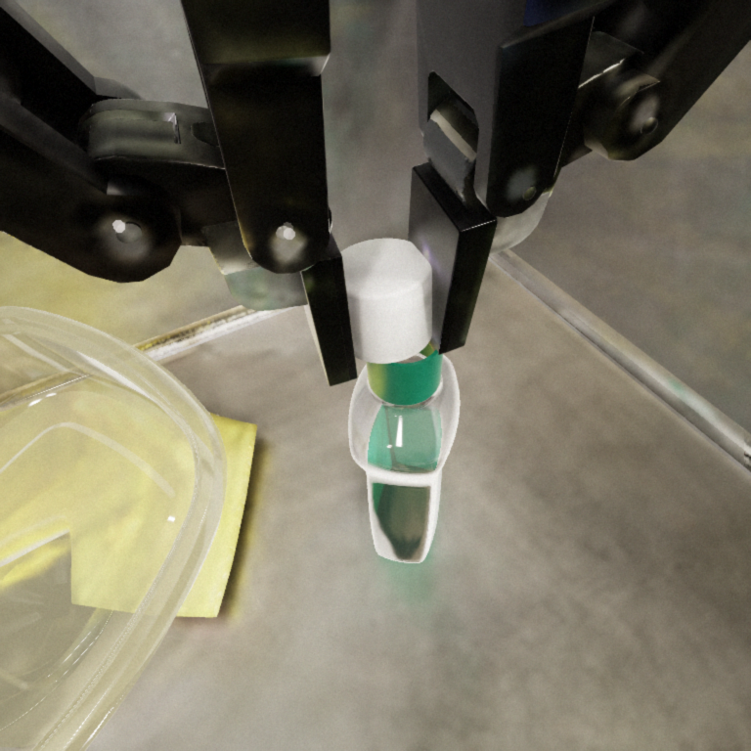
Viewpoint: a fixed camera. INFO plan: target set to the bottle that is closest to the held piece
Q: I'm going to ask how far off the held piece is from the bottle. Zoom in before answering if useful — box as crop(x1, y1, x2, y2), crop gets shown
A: crop(290, 240, 500, 450)
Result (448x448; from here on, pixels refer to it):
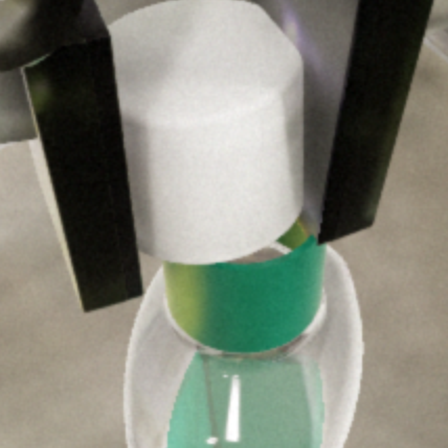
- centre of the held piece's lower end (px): (205,193)
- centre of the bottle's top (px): (242,202)
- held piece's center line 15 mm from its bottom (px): (192,83)
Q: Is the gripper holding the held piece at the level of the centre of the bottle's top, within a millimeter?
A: yes
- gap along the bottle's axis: 1.0 mm
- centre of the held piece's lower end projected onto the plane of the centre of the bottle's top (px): (205,199)
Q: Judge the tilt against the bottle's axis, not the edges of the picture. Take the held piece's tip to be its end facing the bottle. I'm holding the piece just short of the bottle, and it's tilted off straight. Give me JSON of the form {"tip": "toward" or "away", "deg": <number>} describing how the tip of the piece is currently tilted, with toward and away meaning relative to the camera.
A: {"tip": "toward", "deg": 4}
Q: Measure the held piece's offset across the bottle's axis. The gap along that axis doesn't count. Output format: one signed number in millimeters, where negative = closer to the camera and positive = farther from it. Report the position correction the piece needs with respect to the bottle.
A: -0.7
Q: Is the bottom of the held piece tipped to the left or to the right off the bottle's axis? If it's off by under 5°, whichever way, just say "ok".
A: ok
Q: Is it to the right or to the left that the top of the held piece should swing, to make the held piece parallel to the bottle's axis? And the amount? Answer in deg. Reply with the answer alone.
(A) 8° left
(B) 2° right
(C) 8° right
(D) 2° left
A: B
